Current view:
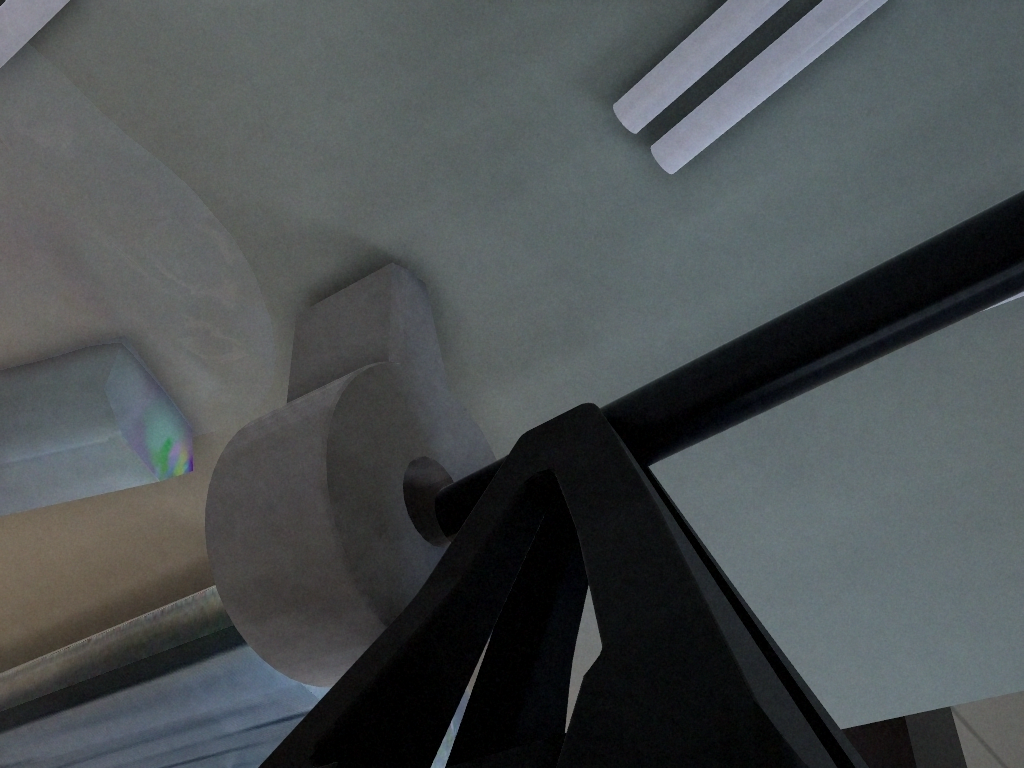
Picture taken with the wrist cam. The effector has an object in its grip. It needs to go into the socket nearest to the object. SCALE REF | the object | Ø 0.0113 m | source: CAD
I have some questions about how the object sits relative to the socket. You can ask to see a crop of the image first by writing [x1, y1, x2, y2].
[310, 300, 710, 700]
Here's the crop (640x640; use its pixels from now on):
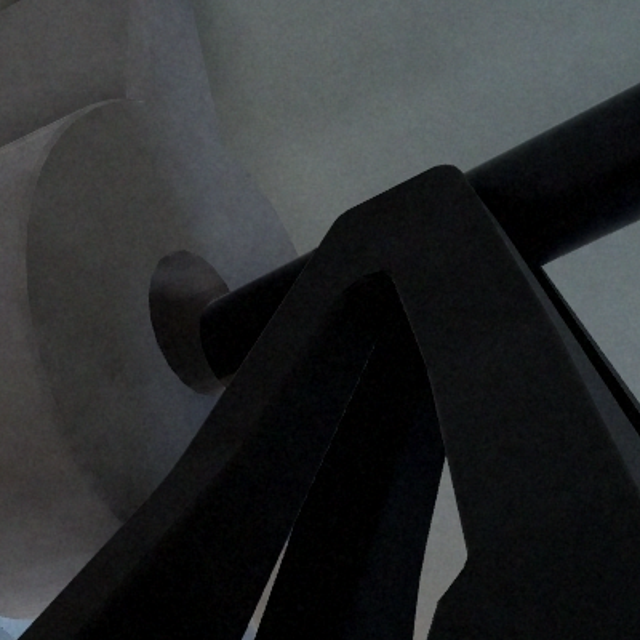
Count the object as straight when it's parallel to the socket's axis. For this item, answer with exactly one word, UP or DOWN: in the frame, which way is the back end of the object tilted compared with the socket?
UP
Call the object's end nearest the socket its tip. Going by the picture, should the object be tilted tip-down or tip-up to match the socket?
tip-up
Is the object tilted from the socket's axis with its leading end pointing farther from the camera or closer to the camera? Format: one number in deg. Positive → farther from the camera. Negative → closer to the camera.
-1
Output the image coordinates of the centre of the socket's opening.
(198, 322)
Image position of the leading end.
(234, 349)
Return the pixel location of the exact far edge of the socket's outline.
(237, 309)
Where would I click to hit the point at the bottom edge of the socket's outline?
(222, 394)
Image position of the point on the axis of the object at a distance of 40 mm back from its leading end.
(559, 190)
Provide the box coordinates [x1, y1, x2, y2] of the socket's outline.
[148, 249, 244, 396]
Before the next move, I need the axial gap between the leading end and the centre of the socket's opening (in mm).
3.0 mm
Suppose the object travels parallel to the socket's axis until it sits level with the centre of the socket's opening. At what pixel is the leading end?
(212, 357)
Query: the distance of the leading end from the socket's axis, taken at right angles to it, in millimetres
4.1 mm
